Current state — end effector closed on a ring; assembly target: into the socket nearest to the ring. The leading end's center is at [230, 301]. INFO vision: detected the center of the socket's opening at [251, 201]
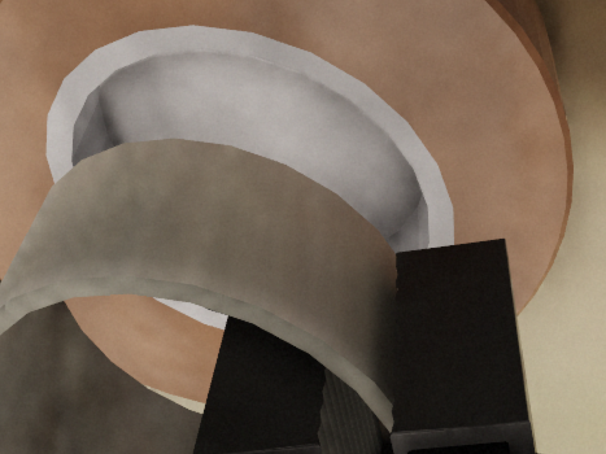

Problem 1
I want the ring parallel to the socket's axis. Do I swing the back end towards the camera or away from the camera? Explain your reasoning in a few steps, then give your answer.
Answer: If it were straight, the ring would be seen about 43° from end-on
It's seen about 38° from end-on
Its back end leans 43 - 38 = 5° towards the camera, so its leading end points away from the camera
Final answer: Away
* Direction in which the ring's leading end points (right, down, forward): [0.11, -0.54, 0.84]
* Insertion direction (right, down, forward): [0.11, -0.61, 0.79]
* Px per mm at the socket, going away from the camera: 8.6
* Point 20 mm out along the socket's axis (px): [221, 354]
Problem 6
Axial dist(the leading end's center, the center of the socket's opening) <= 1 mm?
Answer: No
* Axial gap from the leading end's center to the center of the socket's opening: 13.8 mm
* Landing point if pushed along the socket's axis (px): [250, 202]
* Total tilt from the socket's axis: 5 degrees
